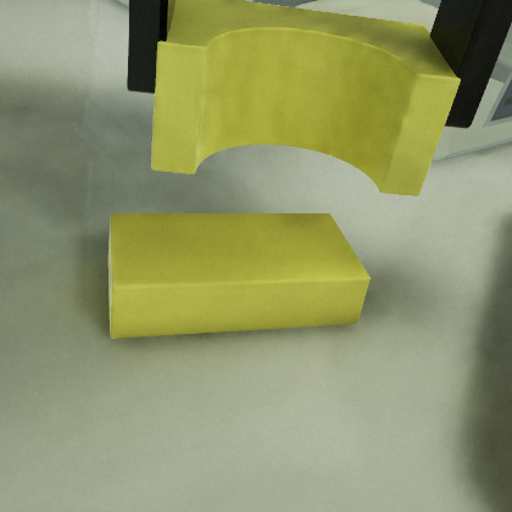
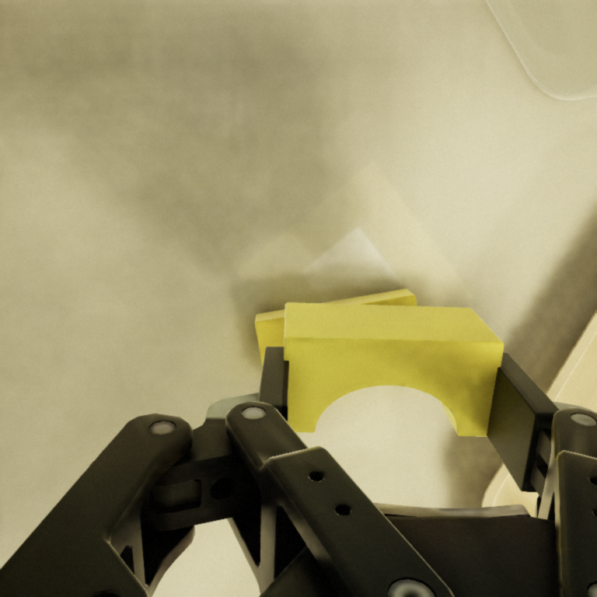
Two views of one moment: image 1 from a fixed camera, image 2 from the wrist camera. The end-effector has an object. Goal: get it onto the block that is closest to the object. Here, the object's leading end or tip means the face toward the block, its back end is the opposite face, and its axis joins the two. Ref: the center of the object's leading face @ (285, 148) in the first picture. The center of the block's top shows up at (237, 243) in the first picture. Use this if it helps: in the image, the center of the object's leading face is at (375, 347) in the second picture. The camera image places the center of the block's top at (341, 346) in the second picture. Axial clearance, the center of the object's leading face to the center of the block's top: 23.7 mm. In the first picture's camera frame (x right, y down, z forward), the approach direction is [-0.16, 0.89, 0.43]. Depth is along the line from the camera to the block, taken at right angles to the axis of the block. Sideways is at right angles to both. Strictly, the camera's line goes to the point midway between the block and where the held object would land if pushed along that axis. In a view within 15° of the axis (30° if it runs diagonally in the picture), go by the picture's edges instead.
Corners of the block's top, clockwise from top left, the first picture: (109, 211), (331, 211), (373, 278), (111, 287)
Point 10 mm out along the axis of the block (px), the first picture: (243, 208)
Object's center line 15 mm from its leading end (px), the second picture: (382, 366)
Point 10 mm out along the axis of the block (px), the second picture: (344, 354)
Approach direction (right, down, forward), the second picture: [-0.04, -0.18, 0.98]
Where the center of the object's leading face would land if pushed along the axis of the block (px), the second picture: (364, 329)
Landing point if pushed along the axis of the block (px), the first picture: (269, 232)
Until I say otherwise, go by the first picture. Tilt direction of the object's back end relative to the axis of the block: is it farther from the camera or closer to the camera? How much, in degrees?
8° closer
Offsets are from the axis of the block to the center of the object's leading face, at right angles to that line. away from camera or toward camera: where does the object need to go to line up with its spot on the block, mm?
toward camera, 7.7 mm
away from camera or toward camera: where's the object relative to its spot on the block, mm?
away from camera, 7.7 mm
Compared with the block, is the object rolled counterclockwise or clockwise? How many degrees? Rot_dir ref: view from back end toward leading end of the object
11° clockwise
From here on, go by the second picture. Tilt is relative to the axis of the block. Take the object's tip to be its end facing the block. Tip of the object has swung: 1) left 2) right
2
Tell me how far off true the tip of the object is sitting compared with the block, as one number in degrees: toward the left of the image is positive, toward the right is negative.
-5°
